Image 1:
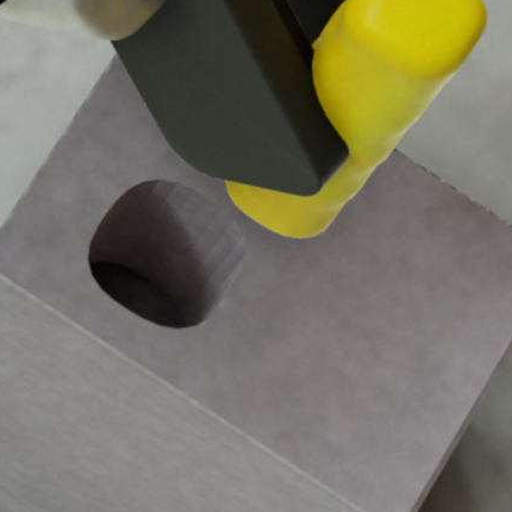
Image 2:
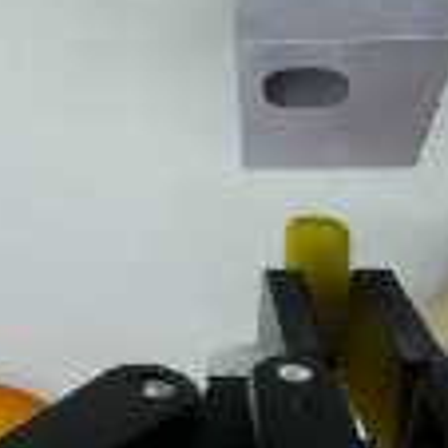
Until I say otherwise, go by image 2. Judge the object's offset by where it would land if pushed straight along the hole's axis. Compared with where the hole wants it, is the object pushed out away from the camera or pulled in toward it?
Pushed out

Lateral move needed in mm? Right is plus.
-1.9 mm

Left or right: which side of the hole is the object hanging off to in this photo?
right
